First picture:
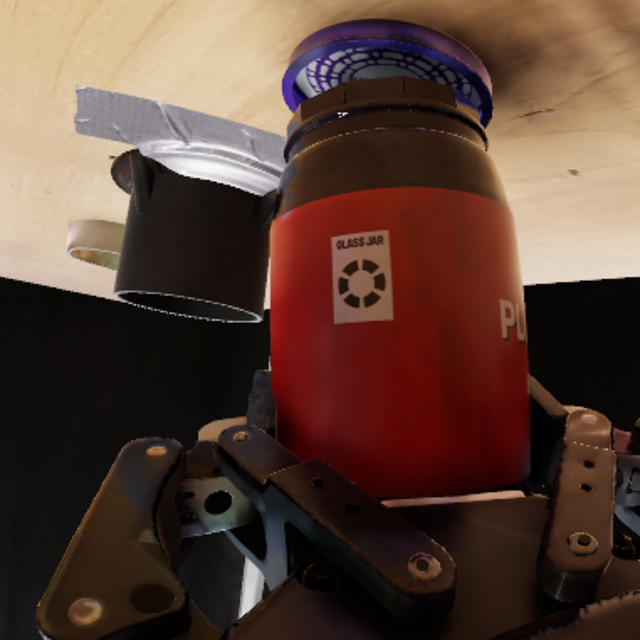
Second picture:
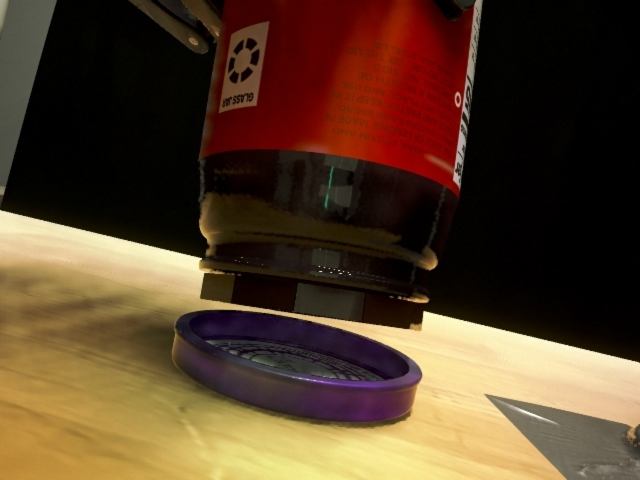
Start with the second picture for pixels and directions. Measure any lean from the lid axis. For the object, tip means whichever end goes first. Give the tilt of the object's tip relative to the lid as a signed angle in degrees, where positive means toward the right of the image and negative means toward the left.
+4°
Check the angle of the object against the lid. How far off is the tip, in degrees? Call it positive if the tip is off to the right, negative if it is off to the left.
+4°
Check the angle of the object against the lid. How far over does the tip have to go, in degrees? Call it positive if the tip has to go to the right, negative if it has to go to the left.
-4°
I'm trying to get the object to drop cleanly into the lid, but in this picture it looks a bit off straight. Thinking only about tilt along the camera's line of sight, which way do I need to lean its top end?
Toward the camera
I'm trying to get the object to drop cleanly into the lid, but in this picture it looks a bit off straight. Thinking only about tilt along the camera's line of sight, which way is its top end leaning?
Away from the camera
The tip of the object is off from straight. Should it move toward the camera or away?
away
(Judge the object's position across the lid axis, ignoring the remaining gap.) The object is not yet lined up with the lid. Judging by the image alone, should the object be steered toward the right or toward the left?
Toward the left
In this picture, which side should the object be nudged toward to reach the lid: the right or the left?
It should be nudged toward the left.
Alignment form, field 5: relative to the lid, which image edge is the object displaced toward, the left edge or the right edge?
Right edge
